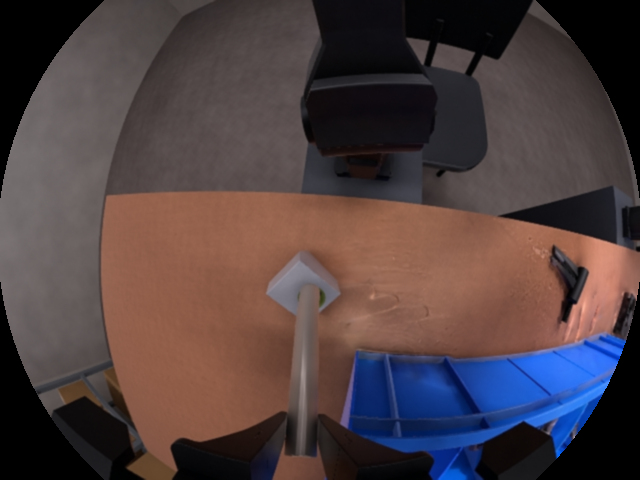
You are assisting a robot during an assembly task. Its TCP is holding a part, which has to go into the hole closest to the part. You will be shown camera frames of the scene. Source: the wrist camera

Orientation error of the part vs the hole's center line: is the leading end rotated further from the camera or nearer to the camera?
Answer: Nearer

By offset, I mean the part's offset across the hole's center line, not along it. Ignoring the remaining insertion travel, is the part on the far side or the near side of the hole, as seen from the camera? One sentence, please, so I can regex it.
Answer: It is on the near side.

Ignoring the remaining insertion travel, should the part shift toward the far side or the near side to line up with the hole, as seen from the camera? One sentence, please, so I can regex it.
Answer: It should shift toward the far side.
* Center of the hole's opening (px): (311, 298)
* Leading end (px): (310, 289)
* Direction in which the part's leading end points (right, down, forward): [0.01, -0.54, 0.84]
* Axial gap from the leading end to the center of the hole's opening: 8 mm
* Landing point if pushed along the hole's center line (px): (309, 285)
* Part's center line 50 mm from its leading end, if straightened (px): (312, 324)
